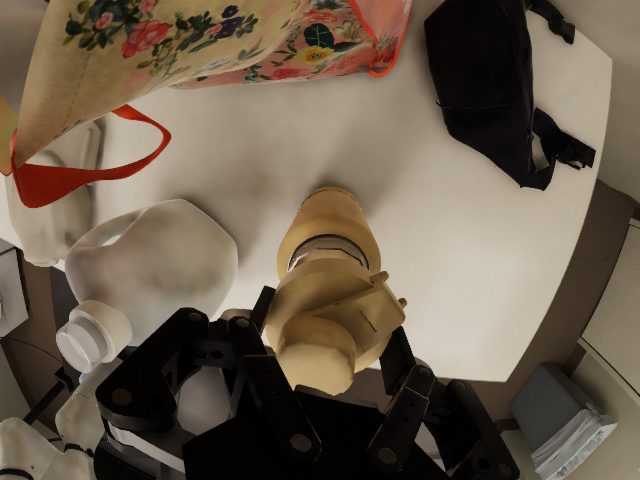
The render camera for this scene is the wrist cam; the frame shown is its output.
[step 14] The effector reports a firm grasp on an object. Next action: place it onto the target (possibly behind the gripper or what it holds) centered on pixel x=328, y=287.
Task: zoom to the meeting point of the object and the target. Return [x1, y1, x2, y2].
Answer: [240, 190, 430, 380]
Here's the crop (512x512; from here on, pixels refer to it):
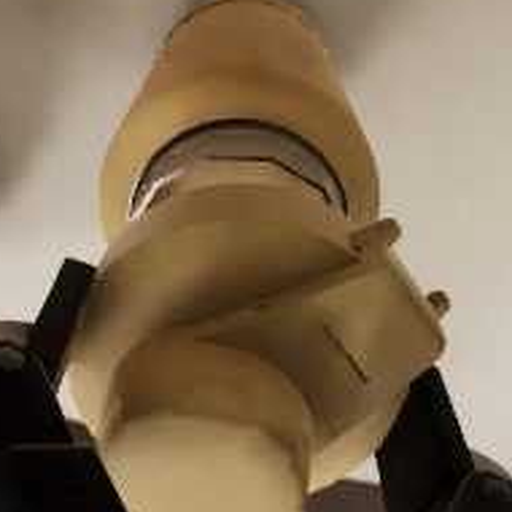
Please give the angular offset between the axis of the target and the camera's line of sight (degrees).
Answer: 26°
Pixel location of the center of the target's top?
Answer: (237, 262)
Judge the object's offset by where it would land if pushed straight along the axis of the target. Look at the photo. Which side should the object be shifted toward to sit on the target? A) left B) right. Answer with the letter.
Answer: A
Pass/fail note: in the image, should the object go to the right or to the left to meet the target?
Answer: To the left
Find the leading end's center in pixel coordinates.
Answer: (242, 329)
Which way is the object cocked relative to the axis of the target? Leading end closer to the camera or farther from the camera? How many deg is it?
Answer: farther, 1°
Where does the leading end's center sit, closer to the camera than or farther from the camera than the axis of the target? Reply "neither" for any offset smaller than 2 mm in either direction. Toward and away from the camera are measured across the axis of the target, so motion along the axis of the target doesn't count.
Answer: closer
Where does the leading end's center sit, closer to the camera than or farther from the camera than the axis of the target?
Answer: closer
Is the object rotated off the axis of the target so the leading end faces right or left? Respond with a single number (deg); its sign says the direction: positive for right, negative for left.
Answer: 1
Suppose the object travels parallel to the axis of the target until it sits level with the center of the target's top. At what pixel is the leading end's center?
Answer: (243, 244)
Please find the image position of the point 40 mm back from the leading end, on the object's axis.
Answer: (233, 441)
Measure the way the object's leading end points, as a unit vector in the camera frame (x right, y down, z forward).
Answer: [0.06, -0.28, 0.96]
